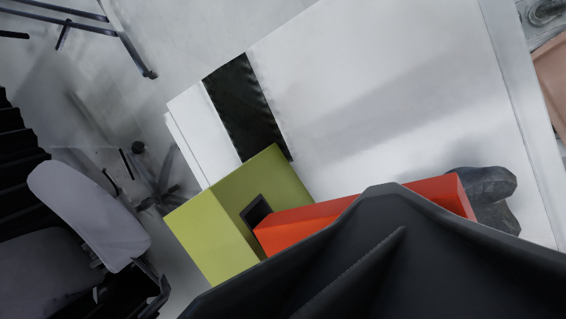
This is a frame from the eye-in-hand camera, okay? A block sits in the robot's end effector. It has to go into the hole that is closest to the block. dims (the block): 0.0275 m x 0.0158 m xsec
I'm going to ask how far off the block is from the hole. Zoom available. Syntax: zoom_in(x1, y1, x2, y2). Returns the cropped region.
zoom_in(160, 149, 330, 319)
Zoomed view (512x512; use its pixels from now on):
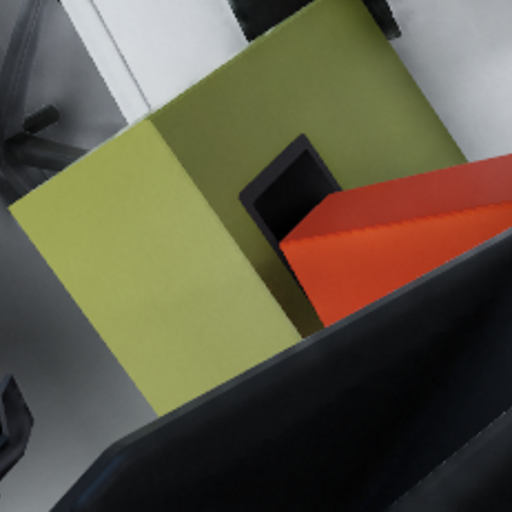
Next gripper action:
Tilt the block's back end 9° up in the image and 4° farther from the camera, pivoting on its leading end. Move the block 7.6 mm up in the image and 9.9 mm farther from the camera. Then guide it straight in.
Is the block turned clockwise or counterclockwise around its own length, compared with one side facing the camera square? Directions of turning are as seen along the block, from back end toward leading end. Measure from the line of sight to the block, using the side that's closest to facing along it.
Counterclockwise
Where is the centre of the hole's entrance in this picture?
[327, 242]
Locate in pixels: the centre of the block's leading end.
[339, 282]
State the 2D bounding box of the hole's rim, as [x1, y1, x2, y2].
[251, 148, 393, 346]
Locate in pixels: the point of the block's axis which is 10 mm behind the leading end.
[380, 277]
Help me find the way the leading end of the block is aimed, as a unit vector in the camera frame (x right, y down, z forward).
[-0.73, 0.29, 0.62]
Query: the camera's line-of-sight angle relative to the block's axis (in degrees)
45
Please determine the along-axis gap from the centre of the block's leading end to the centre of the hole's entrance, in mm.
8.5
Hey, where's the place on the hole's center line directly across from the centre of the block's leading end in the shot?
[358, 229]
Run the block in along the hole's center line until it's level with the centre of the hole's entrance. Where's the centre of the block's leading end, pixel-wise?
[306, 294]
